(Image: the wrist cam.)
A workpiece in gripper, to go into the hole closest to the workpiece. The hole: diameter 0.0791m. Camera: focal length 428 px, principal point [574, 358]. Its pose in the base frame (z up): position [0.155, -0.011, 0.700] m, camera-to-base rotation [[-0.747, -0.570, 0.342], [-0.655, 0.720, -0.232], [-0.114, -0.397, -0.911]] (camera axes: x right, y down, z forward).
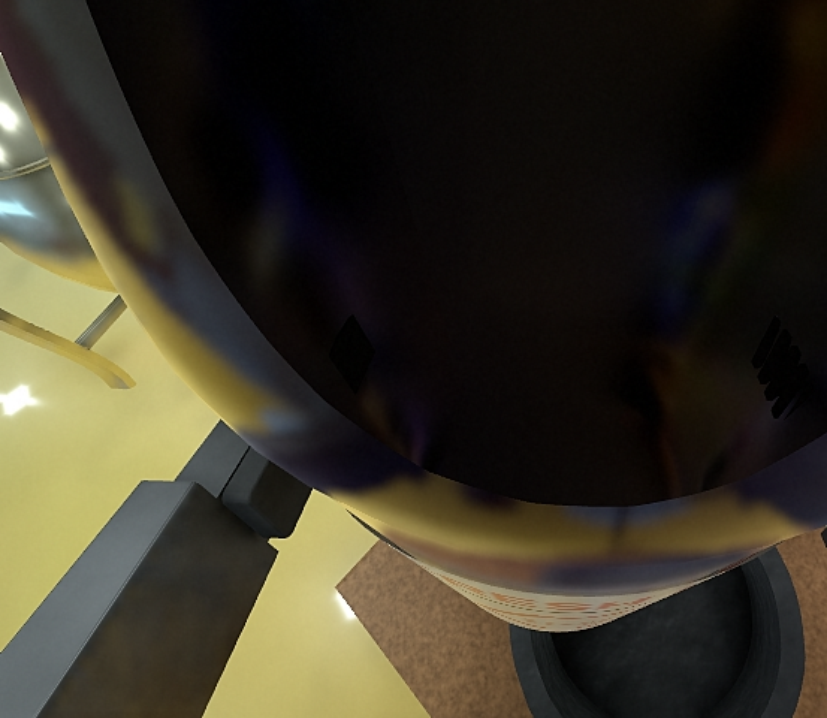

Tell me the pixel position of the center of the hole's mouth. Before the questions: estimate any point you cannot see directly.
[649, 610]
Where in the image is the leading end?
[558, 497]
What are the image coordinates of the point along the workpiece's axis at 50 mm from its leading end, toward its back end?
[565, 432]
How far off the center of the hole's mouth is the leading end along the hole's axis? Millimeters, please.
Hard to tell when looking along the axis: probably 7 to 24 mm. A look from the side would help.
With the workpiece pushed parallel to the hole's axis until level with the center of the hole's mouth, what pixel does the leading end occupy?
[565, 502]
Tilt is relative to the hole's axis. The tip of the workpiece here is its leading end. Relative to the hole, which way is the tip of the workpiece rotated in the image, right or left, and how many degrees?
Left, 10 degrees
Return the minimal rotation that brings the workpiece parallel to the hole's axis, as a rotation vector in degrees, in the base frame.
[-15, 0, 0]
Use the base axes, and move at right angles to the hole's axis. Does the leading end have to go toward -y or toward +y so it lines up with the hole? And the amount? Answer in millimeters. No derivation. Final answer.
+y, 7 mm
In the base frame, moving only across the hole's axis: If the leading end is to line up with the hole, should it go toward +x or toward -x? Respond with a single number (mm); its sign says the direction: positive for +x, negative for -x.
-43
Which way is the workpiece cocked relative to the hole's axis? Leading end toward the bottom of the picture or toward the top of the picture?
down
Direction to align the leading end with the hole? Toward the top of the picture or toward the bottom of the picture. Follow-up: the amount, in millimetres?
down, 33 mm
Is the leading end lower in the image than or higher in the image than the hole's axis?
higher
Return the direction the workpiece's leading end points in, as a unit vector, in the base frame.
[0.01, 0.25, -0.97]
